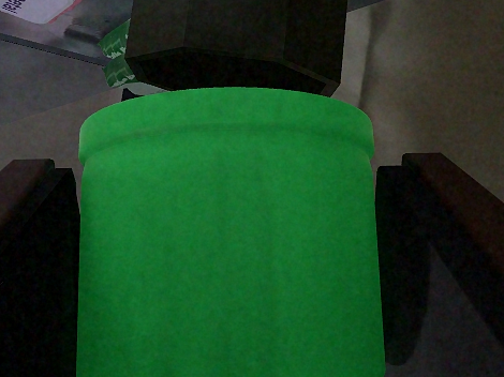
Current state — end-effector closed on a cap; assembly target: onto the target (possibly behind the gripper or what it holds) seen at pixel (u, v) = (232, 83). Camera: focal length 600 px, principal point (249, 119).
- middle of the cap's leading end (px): (227, 135)
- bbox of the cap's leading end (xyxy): [79, 85, 371, 166]
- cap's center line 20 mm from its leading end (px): (231, 334)
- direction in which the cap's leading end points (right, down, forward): [-0.03, -0.96, 0.29]
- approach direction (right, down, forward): [0.11, -0.98, 0.18]
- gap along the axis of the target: 6.6 mm
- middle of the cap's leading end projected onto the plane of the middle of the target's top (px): (234, 75)

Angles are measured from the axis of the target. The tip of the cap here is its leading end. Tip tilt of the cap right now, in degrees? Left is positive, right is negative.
+8°

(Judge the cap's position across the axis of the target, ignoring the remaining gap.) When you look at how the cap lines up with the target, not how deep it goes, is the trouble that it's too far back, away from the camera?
No

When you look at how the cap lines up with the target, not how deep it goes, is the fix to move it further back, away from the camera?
Yes

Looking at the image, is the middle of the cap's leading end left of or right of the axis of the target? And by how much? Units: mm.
right, 0.1 mm

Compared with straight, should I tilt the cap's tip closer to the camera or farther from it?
Closer to the camera.

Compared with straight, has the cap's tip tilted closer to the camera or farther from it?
Farther from the camera.
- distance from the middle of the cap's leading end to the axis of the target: 3.6 mm
